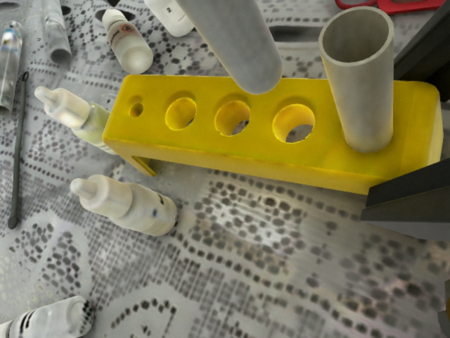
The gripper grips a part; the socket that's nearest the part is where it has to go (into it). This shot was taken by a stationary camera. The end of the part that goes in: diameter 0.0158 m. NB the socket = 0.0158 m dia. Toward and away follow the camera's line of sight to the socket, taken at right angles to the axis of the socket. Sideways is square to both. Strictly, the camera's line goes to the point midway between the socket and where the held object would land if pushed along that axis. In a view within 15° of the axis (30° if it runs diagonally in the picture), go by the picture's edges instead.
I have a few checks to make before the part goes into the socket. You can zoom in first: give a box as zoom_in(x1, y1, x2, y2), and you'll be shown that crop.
zoom_in(140, 0, 330, 190)
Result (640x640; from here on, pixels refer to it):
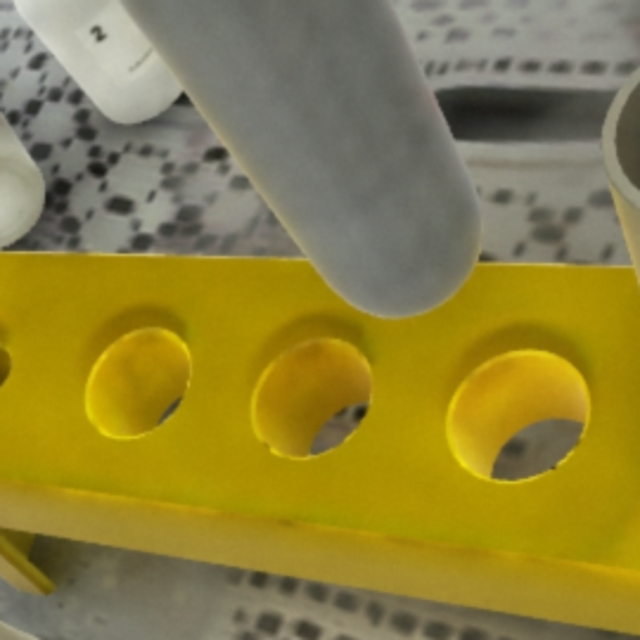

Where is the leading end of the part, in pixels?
(417, 265)

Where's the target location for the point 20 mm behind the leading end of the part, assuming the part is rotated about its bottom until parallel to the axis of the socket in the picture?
(337, 132)

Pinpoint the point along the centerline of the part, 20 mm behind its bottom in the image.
(336, 127)

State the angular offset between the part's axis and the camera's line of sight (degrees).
40

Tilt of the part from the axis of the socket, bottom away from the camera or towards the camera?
Towards

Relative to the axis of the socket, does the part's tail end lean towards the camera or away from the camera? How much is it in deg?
2° away

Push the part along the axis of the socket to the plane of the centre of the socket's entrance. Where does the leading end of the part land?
(501, 406)

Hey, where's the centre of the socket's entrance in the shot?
(516, 415)

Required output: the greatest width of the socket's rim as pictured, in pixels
142

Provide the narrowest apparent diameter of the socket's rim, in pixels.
120

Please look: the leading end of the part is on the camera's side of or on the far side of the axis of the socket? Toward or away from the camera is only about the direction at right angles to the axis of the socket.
Far side

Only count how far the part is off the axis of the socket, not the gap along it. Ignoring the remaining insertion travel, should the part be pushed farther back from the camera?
No.

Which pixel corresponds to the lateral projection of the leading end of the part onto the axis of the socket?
(434, 275)

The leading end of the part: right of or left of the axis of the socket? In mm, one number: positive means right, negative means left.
-0.9
